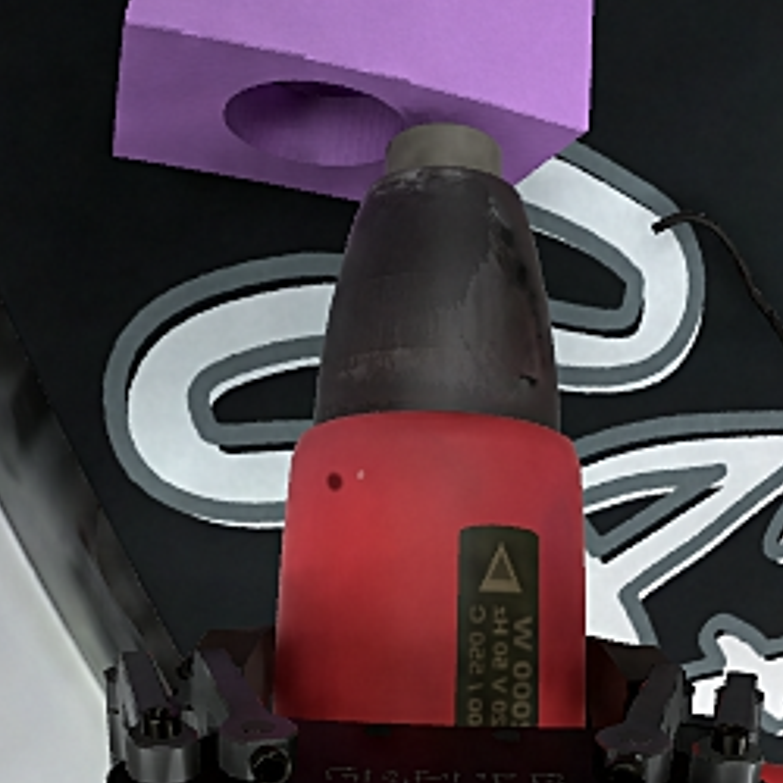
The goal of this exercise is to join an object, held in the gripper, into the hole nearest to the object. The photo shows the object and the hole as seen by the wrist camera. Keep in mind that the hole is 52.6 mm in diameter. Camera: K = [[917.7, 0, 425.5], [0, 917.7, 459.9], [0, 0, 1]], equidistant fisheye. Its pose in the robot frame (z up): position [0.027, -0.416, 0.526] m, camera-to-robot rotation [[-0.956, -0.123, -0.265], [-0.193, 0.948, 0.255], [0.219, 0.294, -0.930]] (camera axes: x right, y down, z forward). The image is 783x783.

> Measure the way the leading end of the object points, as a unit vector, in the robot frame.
[0.04, -0.89, -0.46]
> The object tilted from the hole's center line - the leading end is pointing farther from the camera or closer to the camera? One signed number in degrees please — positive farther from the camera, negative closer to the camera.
5
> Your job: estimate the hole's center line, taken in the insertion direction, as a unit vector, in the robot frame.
[0.00, -0.93, -0.37]
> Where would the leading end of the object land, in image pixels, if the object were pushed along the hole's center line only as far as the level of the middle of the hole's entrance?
(445, 134)
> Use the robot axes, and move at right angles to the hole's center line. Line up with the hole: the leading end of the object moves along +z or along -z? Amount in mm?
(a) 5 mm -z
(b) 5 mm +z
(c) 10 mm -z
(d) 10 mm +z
c
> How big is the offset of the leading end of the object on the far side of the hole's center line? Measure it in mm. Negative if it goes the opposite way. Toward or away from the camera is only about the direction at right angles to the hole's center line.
-5
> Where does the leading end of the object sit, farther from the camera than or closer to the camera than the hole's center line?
Closer
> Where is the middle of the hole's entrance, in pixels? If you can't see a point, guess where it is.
(316, 126)
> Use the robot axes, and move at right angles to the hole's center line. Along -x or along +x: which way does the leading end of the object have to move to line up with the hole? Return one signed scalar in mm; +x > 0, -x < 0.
35
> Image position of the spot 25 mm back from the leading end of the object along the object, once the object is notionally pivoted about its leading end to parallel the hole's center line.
(435, 235)
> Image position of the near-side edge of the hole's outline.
(315, 81)
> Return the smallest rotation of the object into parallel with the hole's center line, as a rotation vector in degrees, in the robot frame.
[-5, 1, -2]
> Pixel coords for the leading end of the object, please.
(444, 151)
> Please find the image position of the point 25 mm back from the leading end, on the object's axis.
(442, 233)
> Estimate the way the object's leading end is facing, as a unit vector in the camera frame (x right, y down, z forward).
[0.03, -0.98, 0.19]
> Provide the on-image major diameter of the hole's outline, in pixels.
188
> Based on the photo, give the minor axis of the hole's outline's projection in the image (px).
82
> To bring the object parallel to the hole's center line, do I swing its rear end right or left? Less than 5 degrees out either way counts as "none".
none
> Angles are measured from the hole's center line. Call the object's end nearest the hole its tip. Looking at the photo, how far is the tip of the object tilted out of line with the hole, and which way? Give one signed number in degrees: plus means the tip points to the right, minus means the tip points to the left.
-3°
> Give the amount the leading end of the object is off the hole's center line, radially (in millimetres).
36
